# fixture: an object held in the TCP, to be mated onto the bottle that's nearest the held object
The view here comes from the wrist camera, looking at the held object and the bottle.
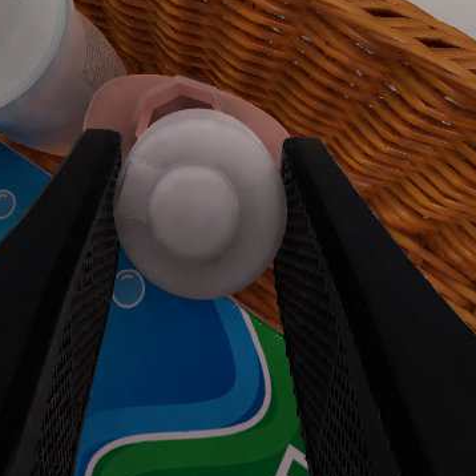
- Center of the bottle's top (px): x=182, y=130
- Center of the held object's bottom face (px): x=199, y=184
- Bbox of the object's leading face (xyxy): [124, 107, 275, 263]
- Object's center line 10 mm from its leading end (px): x=199, y=200
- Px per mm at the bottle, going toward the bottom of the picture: 5.6
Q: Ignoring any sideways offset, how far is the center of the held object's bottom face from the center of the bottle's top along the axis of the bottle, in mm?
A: Unclear when looking along the axis: about 0 to 11 mm. A look from the side would settle it.
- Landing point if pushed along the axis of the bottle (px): x=199, y=185
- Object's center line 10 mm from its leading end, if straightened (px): x=197, y=182
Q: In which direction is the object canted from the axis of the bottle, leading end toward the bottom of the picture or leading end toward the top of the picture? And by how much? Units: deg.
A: 14° up
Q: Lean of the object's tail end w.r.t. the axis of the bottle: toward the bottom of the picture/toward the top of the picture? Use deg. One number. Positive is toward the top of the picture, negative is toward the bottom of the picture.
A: -14
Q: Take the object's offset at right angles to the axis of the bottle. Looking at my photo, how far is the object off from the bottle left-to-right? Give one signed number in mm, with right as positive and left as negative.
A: +2.9 mm
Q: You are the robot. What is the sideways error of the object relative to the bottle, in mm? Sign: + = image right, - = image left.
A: +2.9 mm
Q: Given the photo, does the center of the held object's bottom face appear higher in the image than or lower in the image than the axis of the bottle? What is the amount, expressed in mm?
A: 9.5 mm lower
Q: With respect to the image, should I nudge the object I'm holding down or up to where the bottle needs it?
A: up
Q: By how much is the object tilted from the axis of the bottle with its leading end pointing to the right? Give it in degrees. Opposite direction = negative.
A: -1
